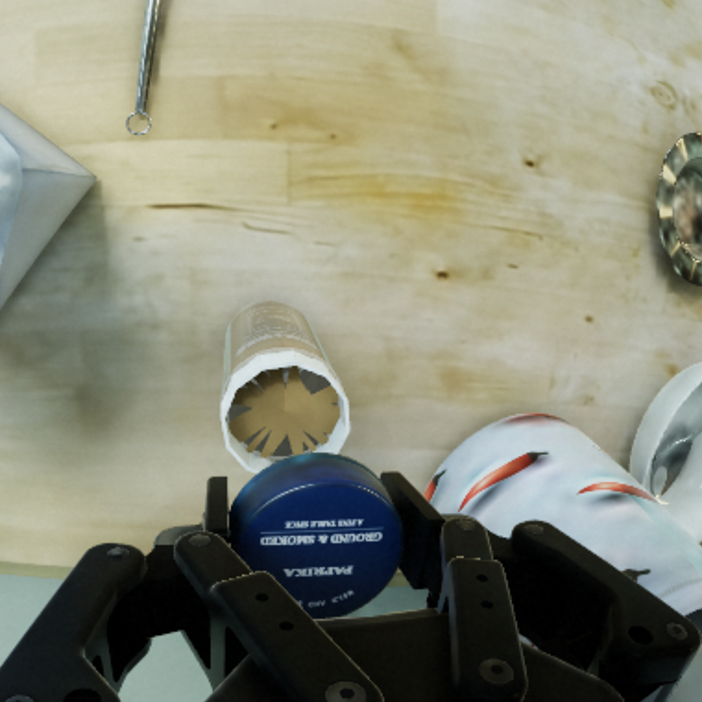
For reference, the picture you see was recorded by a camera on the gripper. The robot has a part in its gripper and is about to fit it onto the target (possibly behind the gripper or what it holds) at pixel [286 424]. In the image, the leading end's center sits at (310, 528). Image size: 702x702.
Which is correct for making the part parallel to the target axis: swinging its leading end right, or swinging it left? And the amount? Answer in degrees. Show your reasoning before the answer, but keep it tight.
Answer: Leading end at (310, 528)
10 mm back along its center line: (316, 547)
If it were straight, that would be at (314, 548)
The difference has a component of 1.8 px right
At about 3.45 px/mm, that's 1.8 / 3.45 = 0.5 mm
Its tail end leans asin(0.5 / 10) = 3° that way, so its leading end points left
Final answer: right, 3°
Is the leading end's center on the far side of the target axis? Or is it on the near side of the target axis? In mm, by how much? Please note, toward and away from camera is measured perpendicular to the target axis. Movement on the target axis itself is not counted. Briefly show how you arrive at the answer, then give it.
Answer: Leading end at (310, 528), target at (286, 424)
Gap along the axis ≈ 36.4 mm
Pushed straight on, it lands at (297, 469)
Its miss has a component of 46.9 px to the far side
Scale that way ≈ 2.49 px/mm
Offset = 46.9 / 2.49 = 18.8 mm
Final answer: far side, 18.8 mm
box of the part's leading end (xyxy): [226, 452, 391, 592]
